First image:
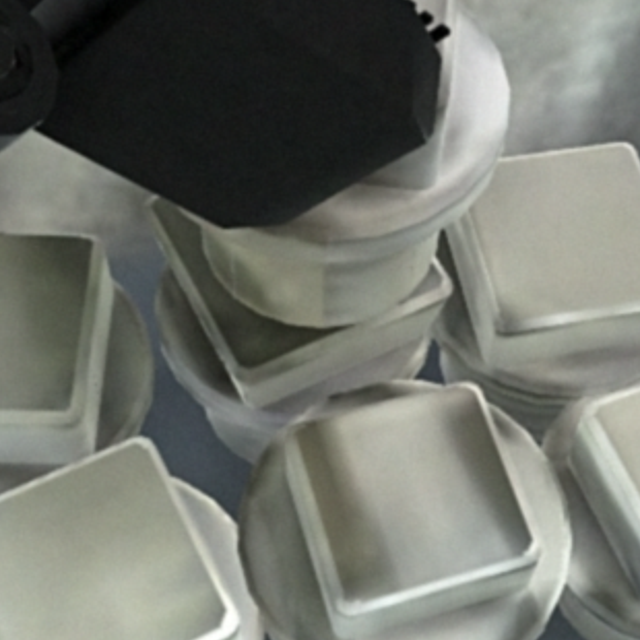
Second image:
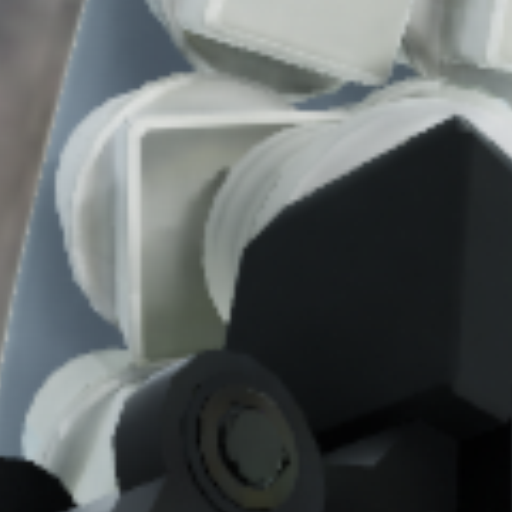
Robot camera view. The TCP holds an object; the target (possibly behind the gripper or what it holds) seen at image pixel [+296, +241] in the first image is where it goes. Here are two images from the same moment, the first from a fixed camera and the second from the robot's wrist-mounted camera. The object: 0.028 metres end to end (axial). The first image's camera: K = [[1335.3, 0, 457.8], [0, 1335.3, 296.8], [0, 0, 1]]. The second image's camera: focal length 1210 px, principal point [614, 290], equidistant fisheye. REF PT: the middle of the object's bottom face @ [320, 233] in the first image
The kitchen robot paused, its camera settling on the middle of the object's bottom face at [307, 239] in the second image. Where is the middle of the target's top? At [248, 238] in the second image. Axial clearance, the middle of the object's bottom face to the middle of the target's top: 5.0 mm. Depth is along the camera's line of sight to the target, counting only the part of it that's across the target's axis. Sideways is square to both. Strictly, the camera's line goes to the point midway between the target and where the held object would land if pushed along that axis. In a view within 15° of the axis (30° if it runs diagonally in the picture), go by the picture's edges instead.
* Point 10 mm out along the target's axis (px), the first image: [296, 172]
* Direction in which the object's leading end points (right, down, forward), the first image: [-0.10, 0.53, 0.84]
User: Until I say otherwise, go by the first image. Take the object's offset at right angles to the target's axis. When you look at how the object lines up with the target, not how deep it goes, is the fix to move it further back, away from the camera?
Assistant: Yes
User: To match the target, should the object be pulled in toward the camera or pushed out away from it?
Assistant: Pushed out
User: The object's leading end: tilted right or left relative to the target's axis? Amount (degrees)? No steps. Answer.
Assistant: 0 degrees
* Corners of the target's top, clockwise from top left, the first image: [135, 196], [348, 117], [460, 287], [237, 384]
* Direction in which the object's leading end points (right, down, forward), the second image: [-0.66, -0.24, 0.71]
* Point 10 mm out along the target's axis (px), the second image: [301, 265]
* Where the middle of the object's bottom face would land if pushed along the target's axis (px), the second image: [281, 227]
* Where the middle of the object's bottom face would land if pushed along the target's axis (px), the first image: [319, 265]
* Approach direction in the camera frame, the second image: [-0.66, -0.24, 0.71]
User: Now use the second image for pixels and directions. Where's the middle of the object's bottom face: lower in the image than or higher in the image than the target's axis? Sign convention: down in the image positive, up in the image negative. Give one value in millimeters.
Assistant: -2
